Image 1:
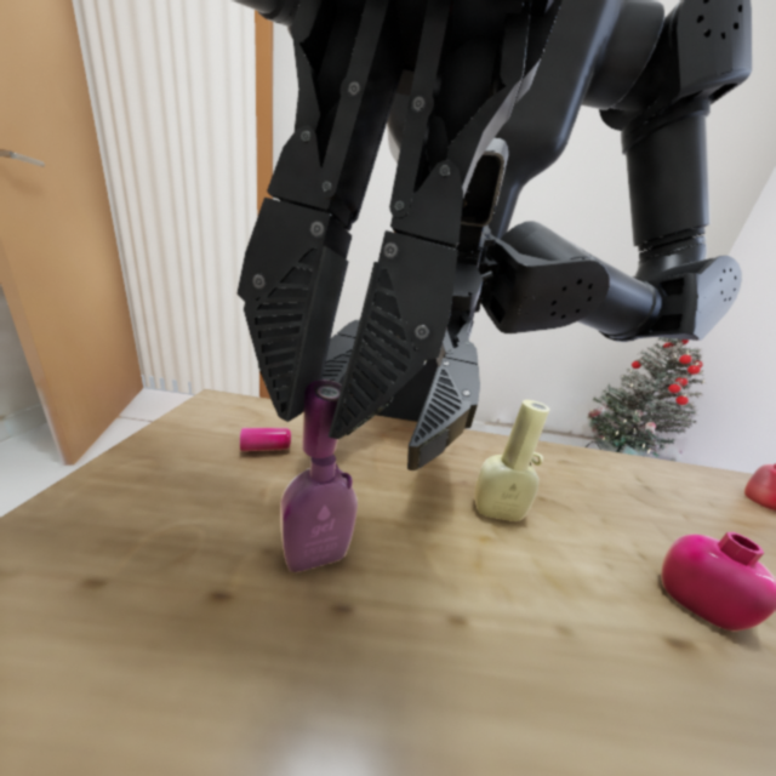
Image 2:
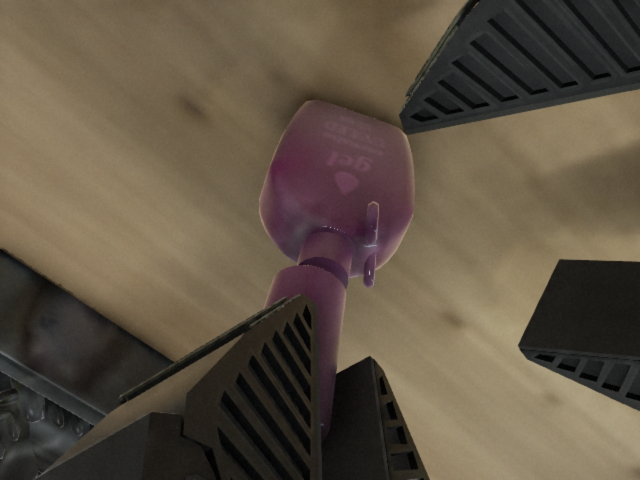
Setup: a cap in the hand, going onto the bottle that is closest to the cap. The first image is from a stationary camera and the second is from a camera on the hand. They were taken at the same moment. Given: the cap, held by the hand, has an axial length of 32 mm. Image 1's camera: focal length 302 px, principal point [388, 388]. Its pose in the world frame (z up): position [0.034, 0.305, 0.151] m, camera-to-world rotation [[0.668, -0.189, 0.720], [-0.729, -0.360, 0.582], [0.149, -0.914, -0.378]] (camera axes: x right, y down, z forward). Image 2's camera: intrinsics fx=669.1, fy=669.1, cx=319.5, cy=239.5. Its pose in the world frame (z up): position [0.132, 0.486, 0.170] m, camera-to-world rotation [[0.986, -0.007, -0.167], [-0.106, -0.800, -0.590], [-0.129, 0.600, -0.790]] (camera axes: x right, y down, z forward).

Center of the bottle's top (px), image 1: [323, 458]
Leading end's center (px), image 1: [319, 447]
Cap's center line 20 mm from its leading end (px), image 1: [324, 412]
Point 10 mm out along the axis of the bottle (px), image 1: [325, 440]
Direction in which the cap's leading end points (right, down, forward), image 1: [-0.22, 0.84, 0.50]
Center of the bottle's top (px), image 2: [321, 278]
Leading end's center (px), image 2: [309, 288]
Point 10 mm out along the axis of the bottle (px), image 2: [314, 310]
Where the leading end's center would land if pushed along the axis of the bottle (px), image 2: [313, 270]
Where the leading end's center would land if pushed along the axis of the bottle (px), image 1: [318, 457]
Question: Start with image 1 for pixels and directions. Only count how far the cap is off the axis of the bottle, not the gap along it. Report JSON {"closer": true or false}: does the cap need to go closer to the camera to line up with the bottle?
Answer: {"closer": true}
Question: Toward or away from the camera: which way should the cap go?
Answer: Toward the camera
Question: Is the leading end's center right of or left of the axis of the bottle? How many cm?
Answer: 0.25 cm left
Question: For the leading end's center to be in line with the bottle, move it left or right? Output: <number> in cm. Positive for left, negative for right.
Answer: -0.25
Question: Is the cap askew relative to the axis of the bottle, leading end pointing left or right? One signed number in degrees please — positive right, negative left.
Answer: -3
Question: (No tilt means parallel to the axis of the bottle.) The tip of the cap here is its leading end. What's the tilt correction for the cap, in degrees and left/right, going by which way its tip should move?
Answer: 3° right
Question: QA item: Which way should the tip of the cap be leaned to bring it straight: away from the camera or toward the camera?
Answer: The tip should be leaned 8° toward the camera.
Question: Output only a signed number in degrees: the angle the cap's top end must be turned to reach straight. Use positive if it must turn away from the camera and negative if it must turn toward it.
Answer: 8
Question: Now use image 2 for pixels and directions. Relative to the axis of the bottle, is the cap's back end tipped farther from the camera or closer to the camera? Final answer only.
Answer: Farther
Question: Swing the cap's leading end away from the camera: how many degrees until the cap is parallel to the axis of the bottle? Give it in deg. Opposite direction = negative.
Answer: 9
